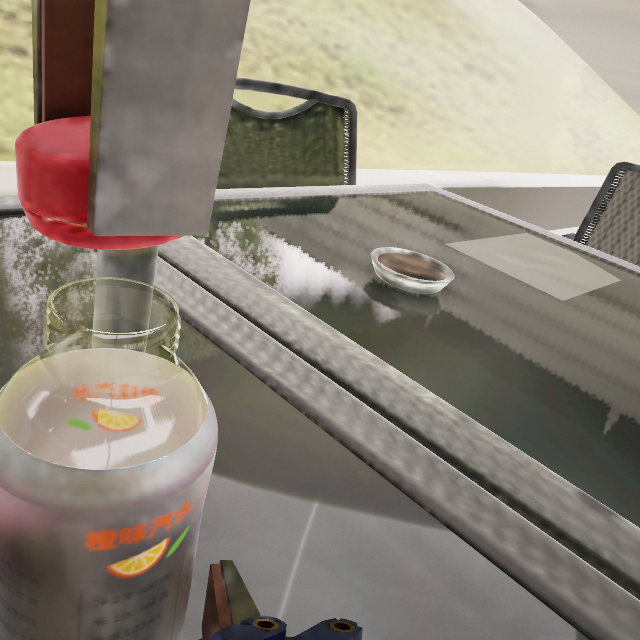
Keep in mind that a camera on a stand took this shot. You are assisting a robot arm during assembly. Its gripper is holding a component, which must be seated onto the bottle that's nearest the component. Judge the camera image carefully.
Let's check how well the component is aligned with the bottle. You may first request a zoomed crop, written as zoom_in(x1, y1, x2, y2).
zoom_in(0, 80, 300, 380)
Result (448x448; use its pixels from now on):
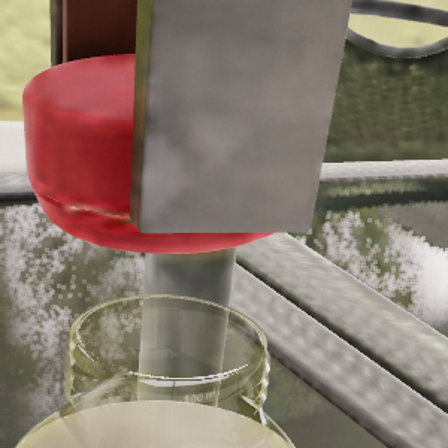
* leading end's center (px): (180, 203)
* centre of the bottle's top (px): (172, 334)
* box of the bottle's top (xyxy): [69, 294, 266, 381]
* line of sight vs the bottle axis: 62.4°
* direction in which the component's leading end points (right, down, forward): [-0.10, 0.84, 0.54]
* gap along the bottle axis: 21.5 mm
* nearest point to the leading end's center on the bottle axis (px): (181, 207)
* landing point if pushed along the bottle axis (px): (171, 329)
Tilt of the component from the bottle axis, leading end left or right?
right
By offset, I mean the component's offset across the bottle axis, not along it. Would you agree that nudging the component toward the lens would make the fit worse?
No
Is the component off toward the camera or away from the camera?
away from the camera
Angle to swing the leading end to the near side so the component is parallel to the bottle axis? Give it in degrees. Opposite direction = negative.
+3.7
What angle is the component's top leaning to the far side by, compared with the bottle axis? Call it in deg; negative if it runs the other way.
-3.7
